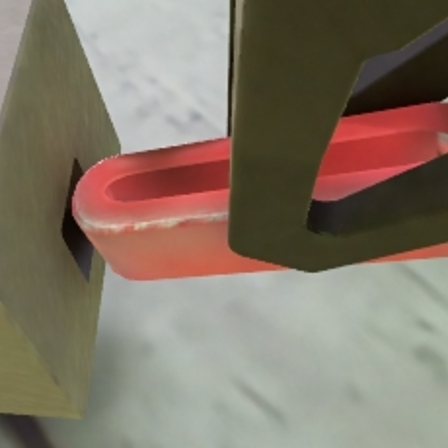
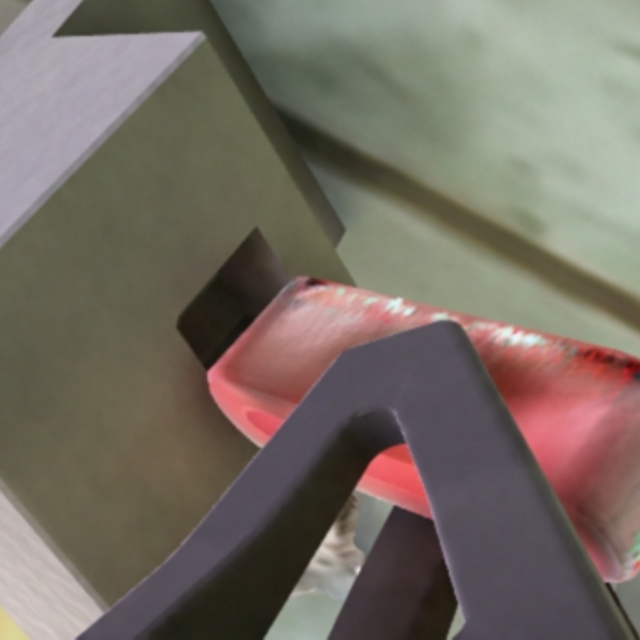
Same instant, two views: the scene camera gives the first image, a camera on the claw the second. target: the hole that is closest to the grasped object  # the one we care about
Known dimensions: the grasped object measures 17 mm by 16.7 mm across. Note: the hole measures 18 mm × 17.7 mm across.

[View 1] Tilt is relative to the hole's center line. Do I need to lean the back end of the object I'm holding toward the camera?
No.
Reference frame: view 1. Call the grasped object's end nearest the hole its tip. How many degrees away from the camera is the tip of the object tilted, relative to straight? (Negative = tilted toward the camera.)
5°
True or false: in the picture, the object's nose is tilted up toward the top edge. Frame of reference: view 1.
False
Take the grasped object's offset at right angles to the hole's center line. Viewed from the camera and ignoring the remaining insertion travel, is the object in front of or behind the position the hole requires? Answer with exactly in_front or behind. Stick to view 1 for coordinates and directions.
in_front
